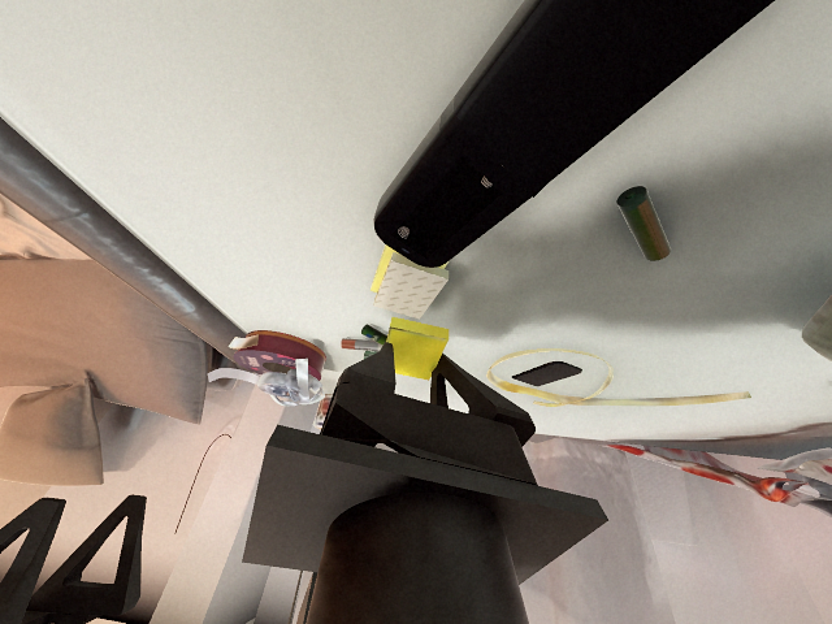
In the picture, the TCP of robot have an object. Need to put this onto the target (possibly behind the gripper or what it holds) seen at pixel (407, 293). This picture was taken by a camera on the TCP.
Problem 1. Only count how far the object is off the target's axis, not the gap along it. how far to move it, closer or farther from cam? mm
closer, 21.1 mm

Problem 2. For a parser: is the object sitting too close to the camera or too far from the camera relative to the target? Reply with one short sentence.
It is too far from the camera.

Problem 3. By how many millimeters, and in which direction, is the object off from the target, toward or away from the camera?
21.1 mm away from the camera

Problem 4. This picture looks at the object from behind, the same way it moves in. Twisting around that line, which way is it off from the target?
Counterclockwise.

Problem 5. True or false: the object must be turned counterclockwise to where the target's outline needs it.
False

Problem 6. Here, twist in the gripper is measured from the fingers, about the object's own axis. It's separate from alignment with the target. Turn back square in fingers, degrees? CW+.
+9°

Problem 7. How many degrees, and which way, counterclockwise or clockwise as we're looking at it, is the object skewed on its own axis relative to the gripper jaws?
9 degrees counterclockwise

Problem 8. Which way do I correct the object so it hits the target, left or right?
left

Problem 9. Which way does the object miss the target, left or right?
right

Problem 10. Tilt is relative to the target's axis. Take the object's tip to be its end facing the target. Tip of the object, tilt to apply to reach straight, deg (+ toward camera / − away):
11°
